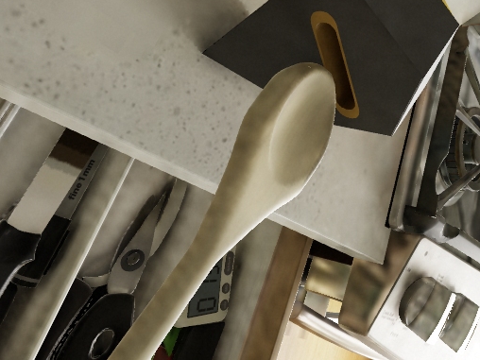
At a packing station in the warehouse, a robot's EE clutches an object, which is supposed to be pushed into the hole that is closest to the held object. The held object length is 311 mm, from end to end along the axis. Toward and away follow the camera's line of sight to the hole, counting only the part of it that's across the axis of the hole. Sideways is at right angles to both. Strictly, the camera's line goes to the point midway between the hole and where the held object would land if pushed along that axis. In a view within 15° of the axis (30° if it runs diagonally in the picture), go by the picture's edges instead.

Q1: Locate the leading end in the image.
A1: (328, 77)
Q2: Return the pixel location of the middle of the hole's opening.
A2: (336, 68)
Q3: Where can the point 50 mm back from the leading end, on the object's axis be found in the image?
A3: (280, 146)
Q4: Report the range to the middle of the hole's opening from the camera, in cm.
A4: 23.6 cm
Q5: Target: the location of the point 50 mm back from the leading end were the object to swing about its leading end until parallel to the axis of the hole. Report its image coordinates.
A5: (271, 139)
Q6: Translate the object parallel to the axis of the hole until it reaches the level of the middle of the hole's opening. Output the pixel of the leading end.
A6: (336, 68)
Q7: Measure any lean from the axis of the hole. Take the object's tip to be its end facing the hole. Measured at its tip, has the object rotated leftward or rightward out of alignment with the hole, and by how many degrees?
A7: Leftward, 6°
